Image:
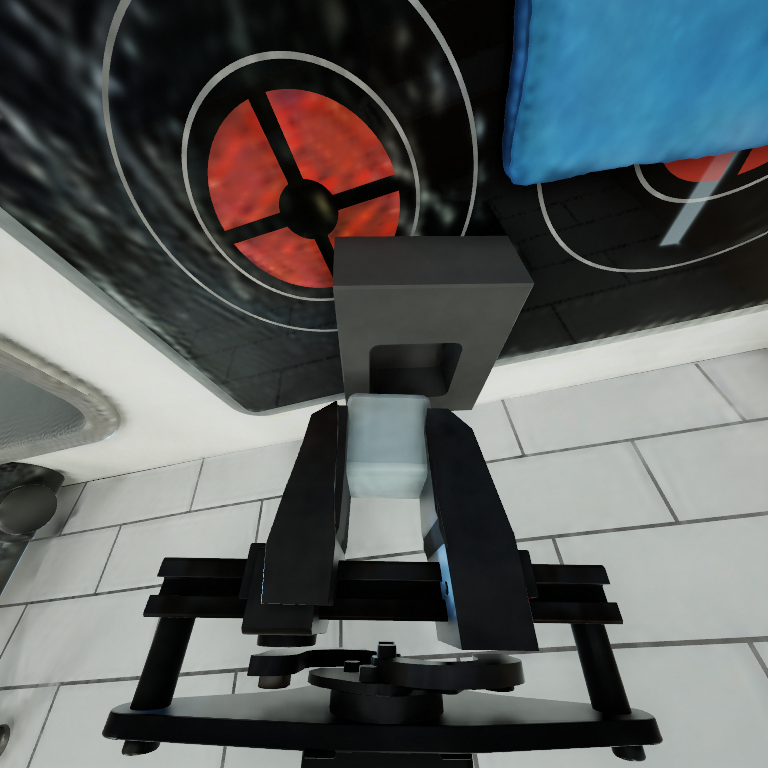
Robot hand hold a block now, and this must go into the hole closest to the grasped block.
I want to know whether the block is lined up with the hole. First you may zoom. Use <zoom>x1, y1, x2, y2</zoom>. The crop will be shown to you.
<zoom>280, 260, 530, 510</zoom>
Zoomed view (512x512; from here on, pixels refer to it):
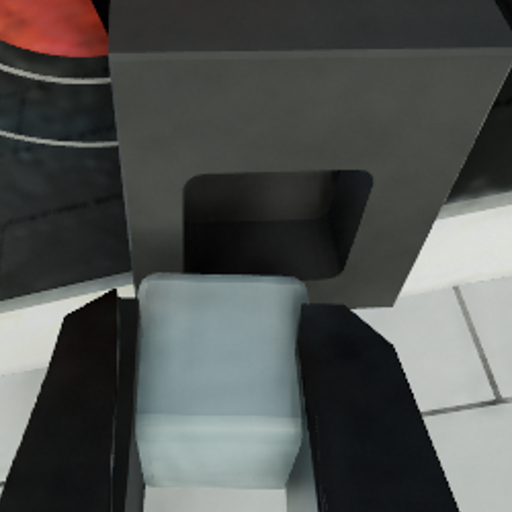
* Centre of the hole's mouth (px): (271, 232)
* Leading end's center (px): (220, 311)
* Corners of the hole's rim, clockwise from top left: (183, 174), (378, 169), (340, 278), (183, 285)
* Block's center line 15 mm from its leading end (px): (220, 400)
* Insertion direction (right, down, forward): [-0.07, -0.80, 0.59]
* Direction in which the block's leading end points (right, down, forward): [0.01, -0.81, 0.58]
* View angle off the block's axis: 59°
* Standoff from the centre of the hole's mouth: 13.6 mm
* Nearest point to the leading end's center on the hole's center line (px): (282, 300)
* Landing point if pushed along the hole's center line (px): (214, 243)
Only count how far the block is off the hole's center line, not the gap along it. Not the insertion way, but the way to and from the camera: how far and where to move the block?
1.1 mm closer to the camera
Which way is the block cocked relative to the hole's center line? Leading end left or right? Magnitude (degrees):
5° right
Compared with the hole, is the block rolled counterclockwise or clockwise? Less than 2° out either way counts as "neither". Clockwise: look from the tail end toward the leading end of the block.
neither
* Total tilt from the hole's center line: 5°
